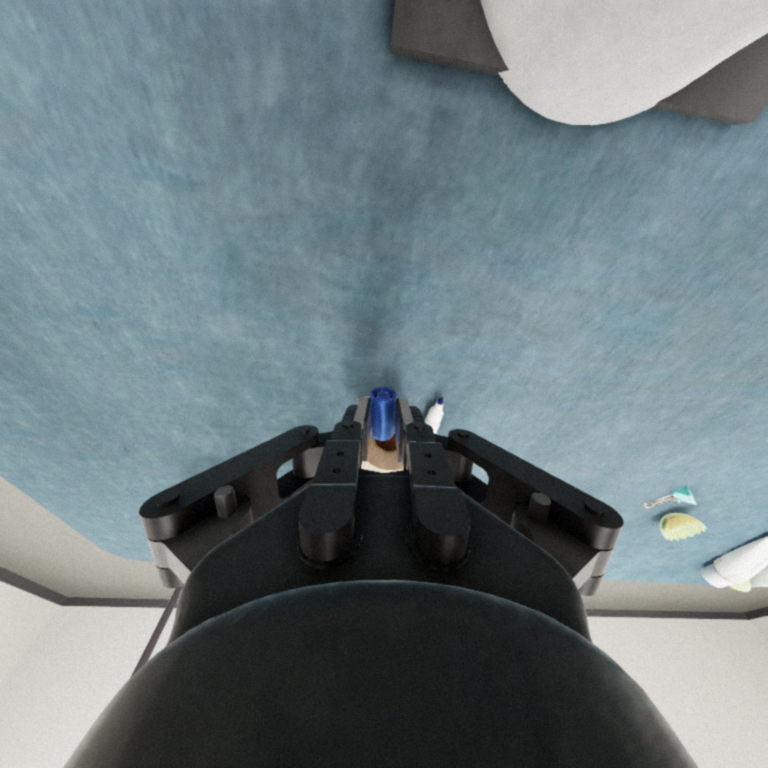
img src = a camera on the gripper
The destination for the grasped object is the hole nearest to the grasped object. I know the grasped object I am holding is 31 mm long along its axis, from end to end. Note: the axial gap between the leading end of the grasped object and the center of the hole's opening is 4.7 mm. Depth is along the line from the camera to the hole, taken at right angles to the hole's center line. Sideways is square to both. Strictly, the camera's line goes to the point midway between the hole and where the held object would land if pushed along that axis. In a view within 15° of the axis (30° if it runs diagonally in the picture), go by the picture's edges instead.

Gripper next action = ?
Tilt the grasped object's tail end 15° right and 22° towards the camera, pivoting on its leading end. Move the grasped object 5.0 mm right and 1.9 mm away from the camera. Then push it straight in.
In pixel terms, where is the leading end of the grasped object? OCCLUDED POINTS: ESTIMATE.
[382, 433]
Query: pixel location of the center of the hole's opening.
[389, 436]
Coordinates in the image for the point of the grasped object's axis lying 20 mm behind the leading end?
[382, 408]
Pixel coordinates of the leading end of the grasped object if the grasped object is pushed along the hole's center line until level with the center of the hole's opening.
[381, 436]
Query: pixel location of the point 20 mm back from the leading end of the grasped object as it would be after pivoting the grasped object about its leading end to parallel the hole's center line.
[387, 419]
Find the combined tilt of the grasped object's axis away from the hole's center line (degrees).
27
